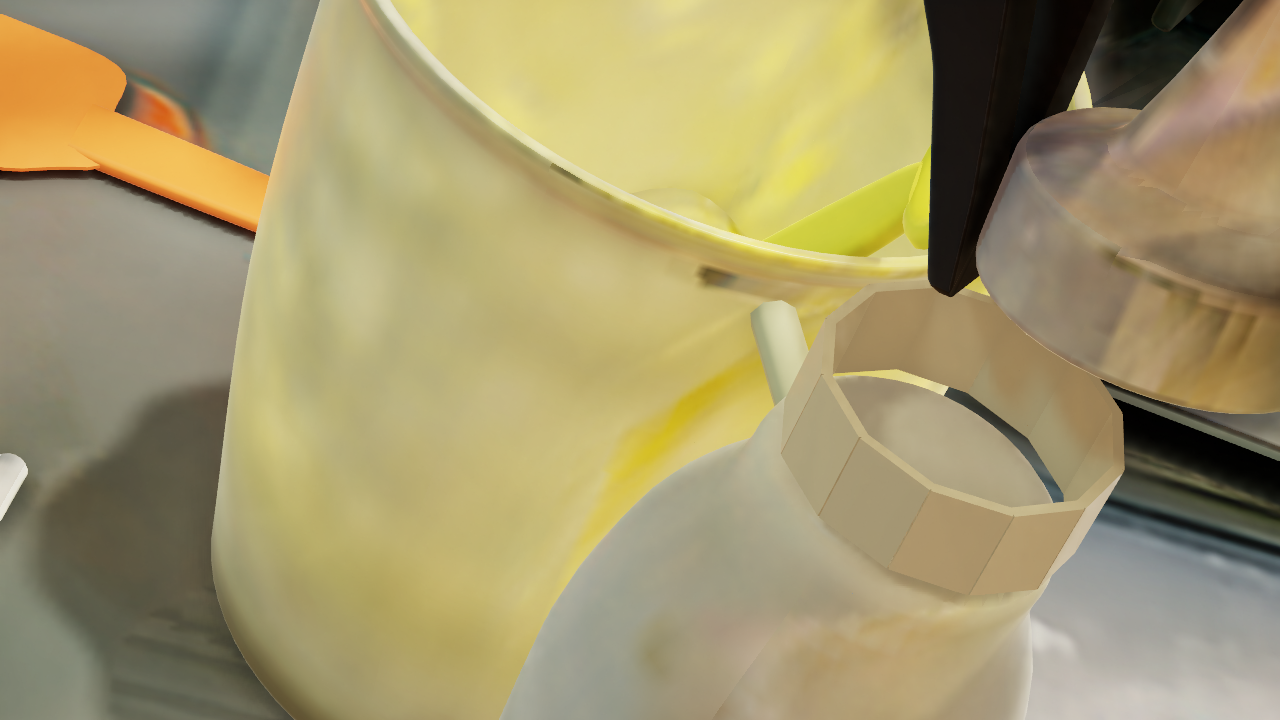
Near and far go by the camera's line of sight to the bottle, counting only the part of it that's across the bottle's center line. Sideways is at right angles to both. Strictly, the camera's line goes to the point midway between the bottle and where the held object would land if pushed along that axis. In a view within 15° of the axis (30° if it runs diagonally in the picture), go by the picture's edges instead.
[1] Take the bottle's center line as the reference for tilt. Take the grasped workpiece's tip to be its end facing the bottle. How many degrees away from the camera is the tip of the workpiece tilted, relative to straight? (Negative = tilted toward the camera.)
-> -6°
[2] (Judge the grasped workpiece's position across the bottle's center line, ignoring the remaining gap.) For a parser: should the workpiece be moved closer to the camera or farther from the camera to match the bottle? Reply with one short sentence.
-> It should be moved closer to the camera.
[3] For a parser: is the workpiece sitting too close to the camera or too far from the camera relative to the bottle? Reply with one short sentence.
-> It is too far from the camera.
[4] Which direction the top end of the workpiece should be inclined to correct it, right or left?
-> It should be inclined to the right.
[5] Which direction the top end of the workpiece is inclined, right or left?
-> It is inclined to the left.
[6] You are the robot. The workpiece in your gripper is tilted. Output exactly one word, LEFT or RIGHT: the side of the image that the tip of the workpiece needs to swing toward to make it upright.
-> LEFT
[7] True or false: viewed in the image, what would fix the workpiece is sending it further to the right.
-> False
